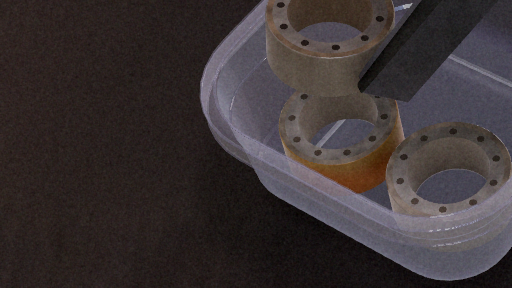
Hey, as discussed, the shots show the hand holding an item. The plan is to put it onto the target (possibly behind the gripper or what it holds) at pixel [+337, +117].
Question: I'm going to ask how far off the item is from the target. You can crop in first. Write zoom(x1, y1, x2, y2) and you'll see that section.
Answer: zoom(190, 0, 450, 260)
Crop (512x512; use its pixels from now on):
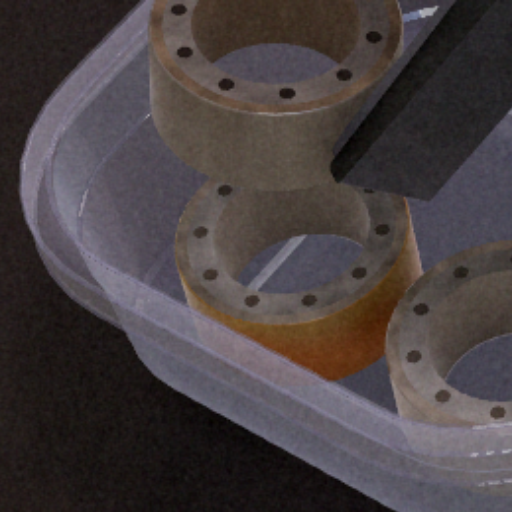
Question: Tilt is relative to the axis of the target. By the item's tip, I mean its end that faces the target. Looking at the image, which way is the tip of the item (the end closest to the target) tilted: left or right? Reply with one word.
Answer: left
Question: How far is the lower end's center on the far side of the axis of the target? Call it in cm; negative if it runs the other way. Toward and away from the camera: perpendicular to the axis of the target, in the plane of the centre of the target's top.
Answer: 0.03
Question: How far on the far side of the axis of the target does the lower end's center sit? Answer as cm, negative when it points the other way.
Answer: 0.03
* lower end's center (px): (275, 101)
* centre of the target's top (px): (290, 231)
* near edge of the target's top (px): (314, 321)
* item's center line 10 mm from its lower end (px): (275, 58)
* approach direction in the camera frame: [0.20, 0.62, 0.76]
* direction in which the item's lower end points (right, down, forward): [0.03, 0.66, 0.75]
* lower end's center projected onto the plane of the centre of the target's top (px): (307, 225)
